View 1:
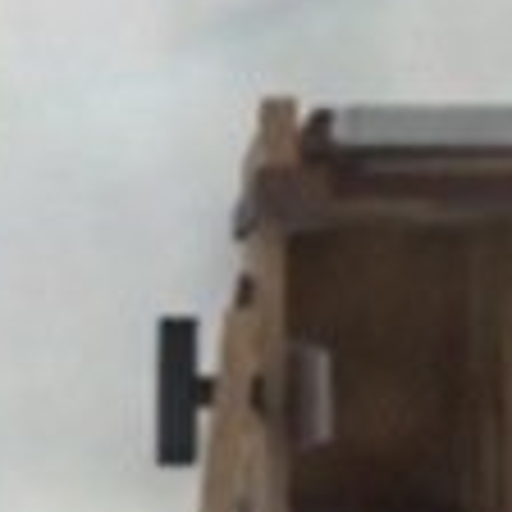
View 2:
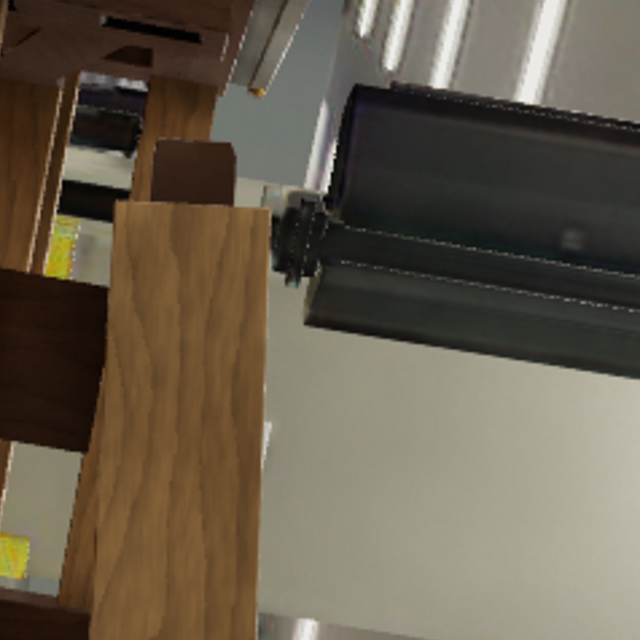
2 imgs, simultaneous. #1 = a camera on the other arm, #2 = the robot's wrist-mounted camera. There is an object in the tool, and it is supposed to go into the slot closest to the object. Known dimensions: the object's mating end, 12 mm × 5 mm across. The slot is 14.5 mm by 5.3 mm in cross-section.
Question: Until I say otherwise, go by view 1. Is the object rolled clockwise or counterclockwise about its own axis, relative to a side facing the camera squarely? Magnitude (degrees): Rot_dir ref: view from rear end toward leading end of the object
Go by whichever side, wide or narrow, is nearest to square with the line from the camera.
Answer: Unclear from this view: probably between 26° clockwise and 21° counterclockwise. A closer look or another angle would help.
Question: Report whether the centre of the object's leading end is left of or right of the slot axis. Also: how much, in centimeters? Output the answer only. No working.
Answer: left, 0.90 cm
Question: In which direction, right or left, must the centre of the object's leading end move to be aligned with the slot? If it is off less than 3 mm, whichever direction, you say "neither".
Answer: right
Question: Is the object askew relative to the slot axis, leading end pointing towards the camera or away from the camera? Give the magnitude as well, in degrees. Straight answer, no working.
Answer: away, 8°
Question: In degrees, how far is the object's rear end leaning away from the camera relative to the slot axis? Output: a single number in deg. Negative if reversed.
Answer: -8
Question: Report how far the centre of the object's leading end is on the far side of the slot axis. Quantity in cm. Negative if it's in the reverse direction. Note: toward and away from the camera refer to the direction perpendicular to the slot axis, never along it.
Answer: -1.01
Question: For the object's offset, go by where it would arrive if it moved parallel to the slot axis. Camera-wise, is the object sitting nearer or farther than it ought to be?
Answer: nearer
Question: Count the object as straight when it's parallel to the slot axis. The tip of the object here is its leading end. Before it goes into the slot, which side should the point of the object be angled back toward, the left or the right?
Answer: It should be angled back toward the left.
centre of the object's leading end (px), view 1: (246, 276)
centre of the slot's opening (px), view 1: (279, 213)
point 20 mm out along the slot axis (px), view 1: (279, 285)
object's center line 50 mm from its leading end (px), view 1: (222, 463)
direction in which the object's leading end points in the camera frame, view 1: [0.13, -0.98, 0.12]
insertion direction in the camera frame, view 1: [-0.01, -1.00, -0.01]
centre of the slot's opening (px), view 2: (151, 30)
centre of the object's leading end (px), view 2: (195, 143)
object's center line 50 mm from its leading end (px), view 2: (179, 492)
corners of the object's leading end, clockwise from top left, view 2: (155, 136), (235, 140), (233, 149), (155, 145)
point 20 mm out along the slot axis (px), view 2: (128, 158)
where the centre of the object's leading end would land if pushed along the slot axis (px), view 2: (215, 25)
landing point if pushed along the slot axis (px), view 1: (245, 211)
